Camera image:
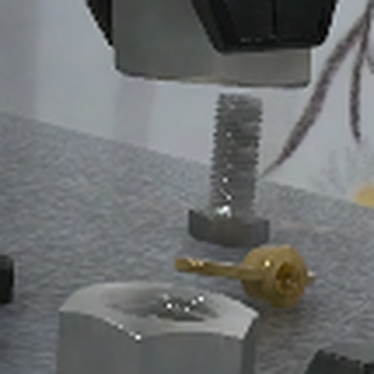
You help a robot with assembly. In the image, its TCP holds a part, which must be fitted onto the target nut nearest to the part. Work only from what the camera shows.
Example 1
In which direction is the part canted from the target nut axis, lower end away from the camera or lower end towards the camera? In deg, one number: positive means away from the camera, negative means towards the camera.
-1

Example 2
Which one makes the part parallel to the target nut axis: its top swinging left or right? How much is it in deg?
right, 5 deg

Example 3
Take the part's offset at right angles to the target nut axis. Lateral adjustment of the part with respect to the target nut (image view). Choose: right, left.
Left
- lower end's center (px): (214, 81)
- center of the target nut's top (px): (164, 302)
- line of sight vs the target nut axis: 76 deg

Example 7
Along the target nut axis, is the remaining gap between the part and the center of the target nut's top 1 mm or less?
no
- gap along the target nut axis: 29 mm
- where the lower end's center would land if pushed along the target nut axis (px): (196, 302)
